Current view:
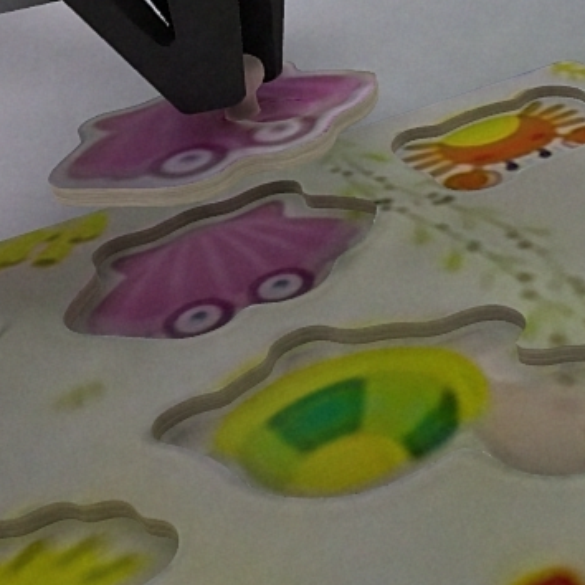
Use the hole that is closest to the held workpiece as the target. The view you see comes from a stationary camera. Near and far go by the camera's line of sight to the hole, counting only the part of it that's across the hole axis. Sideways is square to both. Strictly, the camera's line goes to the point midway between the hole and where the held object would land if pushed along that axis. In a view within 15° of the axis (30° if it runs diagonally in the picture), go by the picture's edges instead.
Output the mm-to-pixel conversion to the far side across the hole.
2.2

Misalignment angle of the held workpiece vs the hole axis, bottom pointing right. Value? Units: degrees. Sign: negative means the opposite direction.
0.2

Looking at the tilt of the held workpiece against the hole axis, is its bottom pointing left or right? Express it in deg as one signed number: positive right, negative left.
0.2

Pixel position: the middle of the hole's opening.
[228, 254]

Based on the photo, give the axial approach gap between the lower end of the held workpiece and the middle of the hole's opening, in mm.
27.1

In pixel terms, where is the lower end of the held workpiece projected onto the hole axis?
[194, 140]

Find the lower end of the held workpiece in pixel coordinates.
[226, 134]

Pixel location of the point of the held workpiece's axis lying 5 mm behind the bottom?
[219, 112]

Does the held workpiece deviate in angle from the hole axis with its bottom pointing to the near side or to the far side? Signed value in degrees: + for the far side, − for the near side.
0.1

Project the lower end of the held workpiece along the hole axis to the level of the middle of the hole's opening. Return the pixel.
[258, 247]

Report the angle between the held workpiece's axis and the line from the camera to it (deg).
68.6

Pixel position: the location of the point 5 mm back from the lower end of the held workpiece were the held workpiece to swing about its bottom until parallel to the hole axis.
[220, 111]
